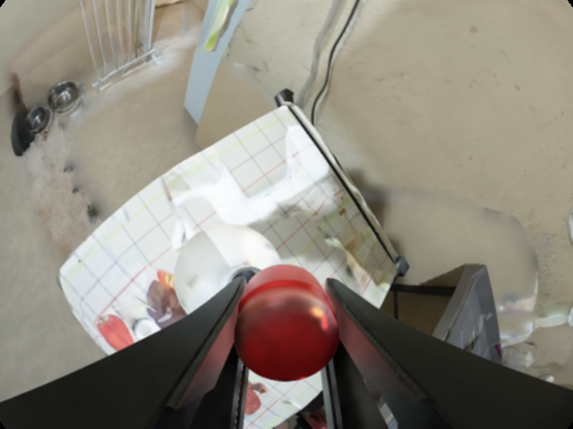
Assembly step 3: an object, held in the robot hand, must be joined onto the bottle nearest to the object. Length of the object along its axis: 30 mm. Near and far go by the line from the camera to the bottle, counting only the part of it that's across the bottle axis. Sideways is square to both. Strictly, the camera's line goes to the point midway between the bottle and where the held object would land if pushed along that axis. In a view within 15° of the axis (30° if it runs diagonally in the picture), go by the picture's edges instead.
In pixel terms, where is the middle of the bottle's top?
x=249, y=290
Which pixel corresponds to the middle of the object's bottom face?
x=283, y=302
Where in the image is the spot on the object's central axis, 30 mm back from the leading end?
x=287, y=345
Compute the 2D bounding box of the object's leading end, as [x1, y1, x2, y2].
[243, 263, 323, 337]
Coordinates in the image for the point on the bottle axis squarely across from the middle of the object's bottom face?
x=275, y=303
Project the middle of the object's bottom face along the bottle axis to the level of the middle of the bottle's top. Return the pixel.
x=256, y=289
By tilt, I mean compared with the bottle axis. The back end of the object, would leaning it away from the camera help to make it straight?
Yes
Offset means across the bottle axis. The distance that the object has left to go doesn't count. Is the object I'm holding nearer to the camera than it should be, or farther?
It's farther than it should be.
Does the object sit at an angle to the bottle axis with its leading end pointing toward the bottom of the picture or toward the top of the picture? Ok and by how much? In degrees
up, 18°
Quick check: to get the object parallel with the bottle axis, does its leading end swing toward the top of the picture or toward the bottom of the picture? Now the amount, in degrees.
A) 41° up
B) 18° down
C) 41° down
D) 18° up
B
